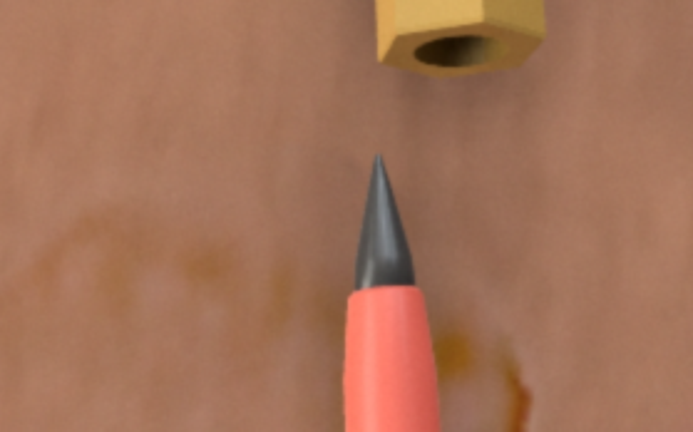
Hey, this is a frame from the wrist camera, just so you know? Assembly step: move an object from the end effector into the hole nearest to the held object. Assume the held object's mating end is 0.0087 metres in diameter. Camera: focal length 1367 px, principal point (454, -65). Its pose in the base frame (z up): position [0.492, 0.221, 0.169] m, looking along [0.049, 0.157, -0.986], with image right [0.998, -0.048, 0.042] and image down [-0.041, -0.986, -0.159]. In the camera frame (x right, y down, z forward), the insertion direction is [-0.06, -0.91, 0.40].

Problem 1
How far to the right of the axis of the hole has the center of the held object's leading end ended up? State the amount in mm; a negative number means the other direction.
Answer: -8.9
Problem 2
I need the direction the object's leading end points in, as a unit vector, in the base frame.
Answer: [-0.02, 0.97, -0.25]
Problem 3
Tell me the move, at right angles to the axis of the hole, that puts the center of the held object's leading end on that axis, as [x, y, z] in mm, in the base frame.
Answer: [8.9, 0.9, 3.5]
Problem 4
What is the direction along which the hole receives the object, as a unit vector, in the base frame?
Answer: [0.00, 0.97, -0.25]
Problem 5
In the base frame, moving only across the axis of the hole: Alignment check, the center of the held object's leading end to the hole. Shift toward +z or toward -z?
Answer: +z
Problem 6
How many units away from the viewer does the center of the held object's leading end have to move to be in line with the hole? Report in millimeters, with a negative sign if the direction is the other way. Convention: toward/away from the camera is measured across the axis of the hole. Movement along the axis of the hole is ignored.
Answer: -3.5
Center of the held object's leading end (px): (377, 155)
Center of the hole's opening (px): (461, 51)
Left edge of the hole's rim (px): (412, 54)
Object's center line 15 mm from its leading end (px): (386, 306)
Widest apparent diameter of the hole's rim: 95 px
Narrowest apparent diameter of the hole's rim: 31 px
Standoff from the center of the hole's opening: 9.4 mm
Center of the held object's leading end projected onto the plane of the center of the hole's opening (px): (374, 67)
